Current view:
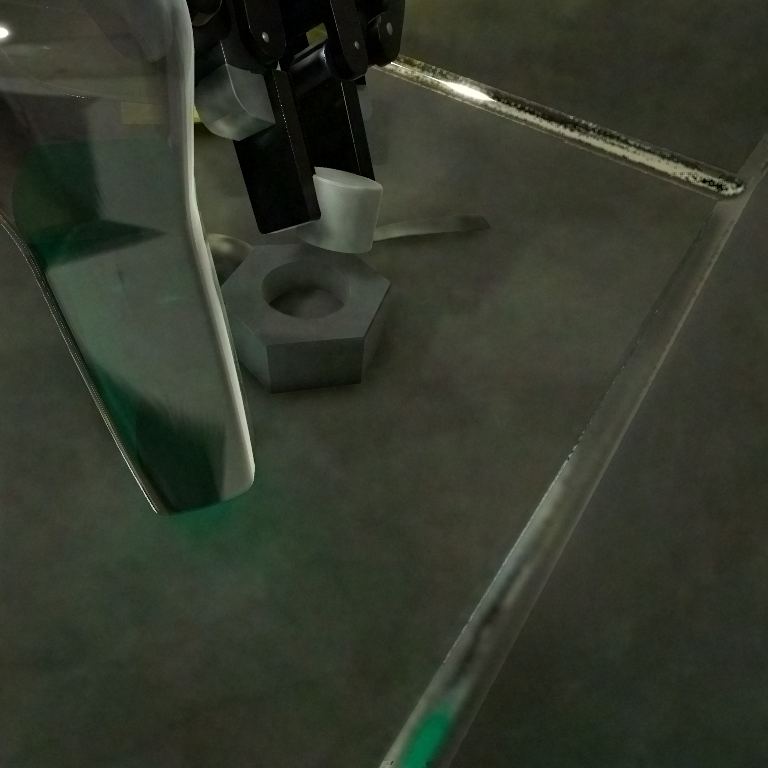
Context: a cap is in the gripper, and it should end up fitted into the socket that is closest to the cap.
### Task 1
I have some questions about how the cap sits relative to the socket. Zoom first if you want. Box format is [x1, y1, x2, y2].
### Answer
[220, 180, 450, 410]
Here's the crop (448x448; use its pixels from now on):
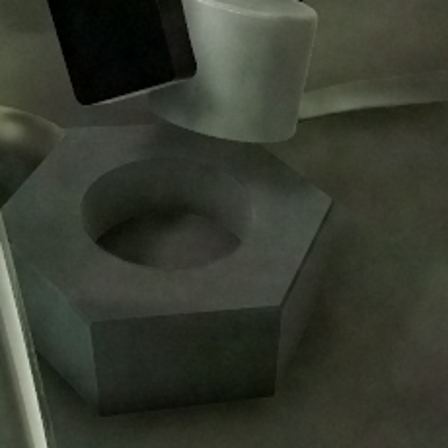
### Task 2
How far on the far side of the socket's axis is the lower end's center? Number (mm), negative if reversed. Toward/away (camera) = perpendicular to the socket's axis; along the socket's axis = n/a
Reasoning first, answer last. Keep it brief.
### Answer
Lower end at x=221, y=116, socket at x=168, y=209
Gap along the axis ≈ 6.4 mm
Pushed straight in, it lands at x=220, y=151
Its miss has a component of 59.9 px away from the camera
Scale that way ≈ 3.97 px/mm
Offset = 59.9 / 3.97 = 15.1 mm
So: 15.1
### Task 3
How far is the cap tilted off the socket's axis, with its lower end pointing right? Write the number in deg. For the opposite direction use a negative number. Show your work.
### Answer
Lower end at x=221, y=116
10 mm back along its center line: x=232, y=50
If it were straight, that would be at x=222, y=57
The difference has a component of 10.7 px right
At about 6.74 px/mm, that's 10.7 / 6.74 = 1.6 mm
Its top leans asin(1.6 / 10) = 9° that way, so its lower end points left
So: -9
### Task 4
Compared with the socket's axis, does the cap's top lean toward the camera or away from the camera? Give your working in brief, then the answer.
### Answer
If it were straight, the cap would be seen about 57° from end-on
It's seen about 75° from end-on
Its top leans 75 - 57 = 18° away from the camera, so its lower end points toward the camera
So: Away
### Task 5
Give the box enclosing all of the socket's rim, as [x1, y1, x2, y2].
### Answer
[79, 157, 253, 267]
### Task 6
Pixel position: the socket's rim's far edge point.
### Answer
x=169, y=157
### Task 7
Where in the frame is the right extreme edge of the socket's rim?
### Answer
x=254, y=211
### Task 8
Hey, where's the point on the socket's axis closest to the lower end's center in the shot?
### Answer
x=167, y=174
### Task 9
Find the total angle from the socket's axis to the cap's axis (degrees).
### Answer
20°
